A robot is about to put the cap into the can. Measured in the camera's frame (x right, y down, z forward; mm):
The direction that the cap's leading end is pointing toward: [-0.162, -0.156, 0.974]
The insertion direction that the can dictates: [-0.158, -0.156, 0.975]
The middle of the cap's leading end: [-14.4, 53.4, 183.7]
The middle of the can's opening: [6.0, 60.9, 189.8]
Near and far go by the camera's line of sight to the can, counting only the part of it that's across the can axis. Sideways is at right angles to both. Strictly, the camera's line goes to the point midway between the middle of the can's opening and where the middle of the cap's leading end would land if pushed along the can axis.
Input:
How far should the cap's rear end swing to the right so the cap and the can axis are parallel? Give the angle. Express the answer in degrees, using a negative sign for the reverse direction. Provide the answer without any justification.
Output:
0
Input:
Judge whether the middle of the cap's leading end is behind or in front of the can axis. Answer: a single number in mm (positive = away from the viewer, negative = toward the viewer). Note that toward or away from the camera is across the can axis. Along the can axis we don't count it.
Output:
-13.6
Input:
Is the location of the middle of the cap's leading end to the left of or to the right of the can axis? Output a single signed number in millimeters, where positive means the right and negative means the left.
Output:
-18.0
